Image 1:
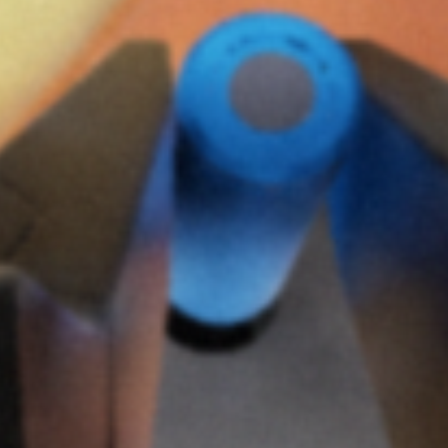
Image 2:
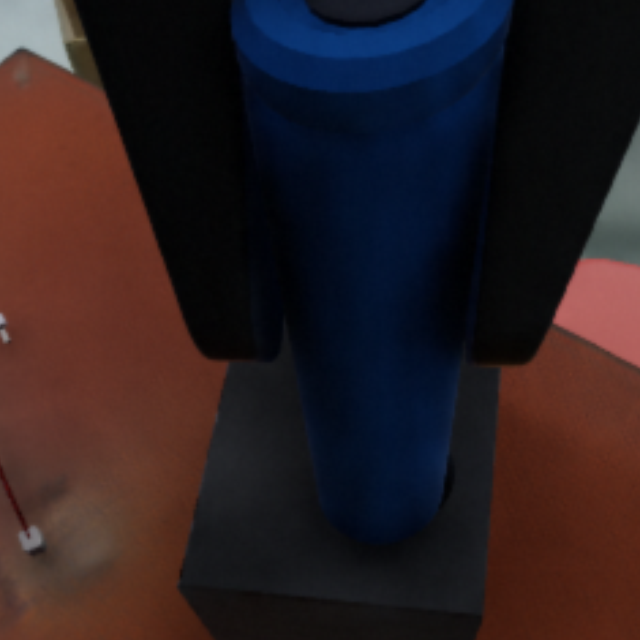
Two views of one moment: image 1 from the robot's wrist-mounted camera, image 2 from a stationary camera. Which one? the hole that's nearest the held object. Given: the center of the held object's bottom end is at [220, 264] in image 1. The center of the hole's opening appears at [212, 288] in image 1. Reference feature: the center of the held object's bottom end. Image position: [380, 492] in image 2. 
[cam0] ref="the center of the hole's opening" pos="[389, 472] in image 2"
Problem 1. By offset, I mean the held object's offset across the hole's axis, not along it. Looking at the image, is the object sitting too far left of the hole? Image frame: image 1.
No

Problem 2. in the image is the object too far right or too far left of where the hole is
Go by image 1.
too far right

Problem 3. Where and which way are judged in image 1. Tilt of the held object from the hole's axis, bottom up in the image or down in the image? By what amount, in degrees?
0°

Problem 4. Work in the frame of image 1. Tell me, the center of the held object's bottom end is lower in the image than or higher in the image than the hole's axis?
Higher

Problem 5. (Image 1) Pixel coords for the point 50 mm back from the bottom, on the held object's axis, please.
[271, 90]

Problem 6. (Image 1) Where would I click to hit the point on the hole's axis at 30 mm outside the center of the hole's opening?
[234, 208]

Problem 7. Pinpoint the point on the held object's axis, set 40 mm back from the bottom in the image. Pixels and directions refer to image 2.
[373, 165]

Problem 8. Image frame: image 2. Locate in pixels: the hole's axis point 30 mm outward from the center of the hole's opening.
[392, 264]

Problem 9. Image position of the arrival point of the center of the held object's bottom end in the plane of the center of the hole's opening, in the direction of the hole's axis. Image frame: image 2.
[380, 493]

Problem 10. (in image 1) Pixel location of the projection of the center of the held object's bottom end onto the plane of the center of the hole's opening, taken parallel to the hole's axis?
[220, 264]

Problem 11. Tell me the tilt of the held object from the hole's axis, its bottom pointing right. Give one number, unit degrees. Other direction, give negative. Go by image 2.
0

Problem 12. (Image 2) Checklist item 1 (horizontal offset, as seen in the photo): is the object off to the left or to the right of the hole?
Left

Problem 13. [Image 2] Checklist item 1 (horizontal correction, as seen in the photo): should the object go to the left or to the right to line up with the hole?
Right
